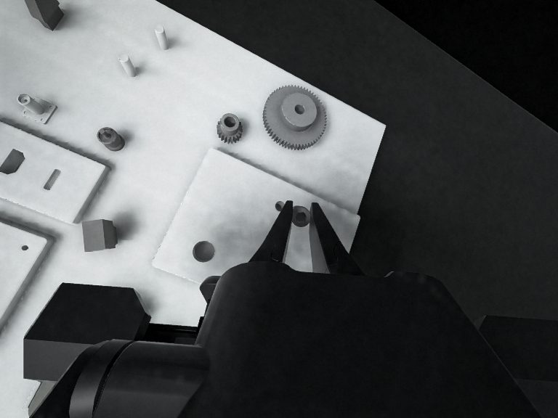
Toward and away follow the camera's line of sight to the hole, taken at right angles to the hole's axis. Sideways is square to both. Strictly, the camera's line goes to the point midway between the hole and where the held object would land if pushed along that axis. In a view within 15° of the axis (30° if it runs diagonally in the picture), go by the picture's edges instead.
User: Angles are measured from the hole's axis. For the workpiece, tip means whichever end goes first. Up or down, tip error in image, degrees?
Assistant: Up 9°

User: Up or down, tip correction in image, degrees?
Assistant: Down 9°

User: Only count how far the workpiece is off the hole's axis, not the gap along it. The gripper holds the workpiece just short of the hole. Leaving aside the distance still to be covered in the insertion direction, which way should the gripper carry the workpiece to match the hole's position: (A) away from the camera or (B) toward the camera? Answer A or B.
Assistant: B

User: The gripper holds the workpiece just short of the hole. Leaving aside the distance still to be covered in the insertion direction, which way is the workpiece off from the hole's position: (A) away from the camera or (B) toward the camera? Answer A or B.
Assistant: A

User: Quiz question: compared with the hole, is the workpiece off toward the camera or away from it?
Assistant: Away from it

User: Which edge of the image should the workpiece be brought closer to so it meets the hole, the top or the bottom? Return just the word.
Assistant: top

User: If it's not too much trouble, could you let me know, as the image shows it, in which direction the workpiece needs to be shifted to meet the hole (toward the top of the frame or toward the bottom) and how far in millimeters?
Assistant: Toward the top of the frame, 9 mm

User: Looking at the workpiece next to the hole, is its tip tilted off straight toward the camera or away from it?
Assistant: Its tip is tilted off away from the camera.

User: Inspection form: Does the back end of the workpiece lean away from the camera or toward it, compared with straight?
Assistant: The back end leans 18° toward the camera.
